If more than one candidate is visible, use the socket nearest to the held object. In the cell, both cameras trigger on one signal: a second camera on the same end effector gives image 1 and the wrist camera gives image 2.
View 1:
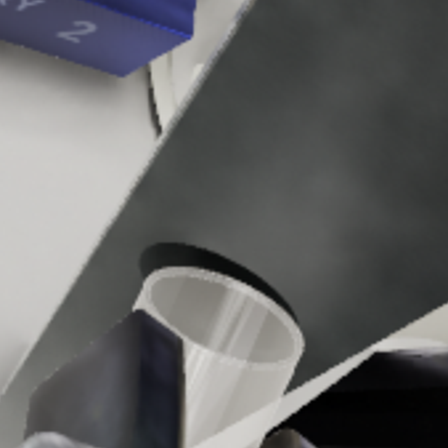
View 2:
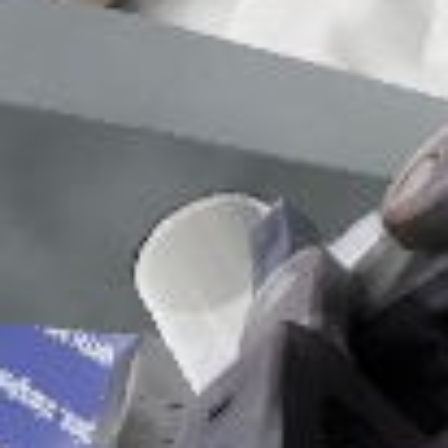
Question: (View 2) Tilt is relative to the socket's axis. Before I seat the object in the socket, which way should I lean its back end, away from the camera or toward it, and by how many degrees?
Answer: Away from the camera, by 4 degrees.

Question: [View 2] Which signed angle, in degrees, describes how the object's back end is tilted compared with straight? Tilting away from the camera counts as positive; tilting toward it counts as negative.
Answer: -4°

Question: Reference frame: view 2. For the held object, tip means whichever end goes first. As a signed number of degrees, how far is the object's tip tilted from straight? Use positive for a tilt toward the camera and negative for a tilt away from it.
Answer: -4°

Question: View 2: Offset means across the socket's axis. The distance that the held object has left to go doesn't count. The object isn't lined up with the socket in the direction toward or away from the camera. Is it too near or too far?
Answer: Too near
